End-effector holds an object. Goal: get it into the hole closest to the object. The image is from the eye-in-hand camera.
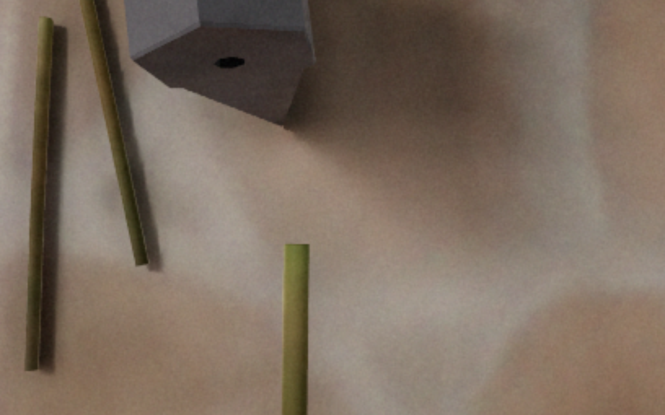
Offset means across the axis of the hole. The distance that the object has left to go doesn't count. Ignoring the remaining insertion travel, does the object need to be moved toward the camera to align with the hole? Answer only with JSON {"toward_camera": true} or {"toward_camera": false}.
{"toward_camera": false}
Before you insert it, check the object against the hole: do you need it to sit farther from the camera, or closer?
Farther
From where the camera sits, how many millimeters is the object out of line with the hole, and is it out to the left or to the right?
6.8 mm, to the right
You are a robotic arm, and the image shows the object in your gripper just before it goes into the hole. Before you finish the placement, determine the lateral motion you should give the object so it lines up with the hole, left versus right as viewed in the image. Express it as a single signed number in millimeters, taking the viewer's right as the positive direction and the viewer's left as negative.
-6.8 mm
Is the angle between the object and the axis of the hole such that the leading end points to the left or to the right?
Right
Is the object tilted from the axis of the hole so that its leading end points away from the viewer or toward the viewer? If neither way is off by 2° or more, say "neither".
neither
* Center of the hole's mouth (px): [230, 62]
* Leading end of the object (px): [296, 243]
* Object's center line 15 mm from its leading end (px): [294, 345]
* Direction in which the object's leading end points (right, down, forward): [0.01, -1.00, 0.08]
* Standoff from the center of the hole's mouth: 30.5 mm
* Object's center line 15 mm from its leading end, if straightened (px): [309, 344]
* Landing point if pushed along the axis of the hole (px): [271, 47]
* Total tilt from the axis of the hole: 8°
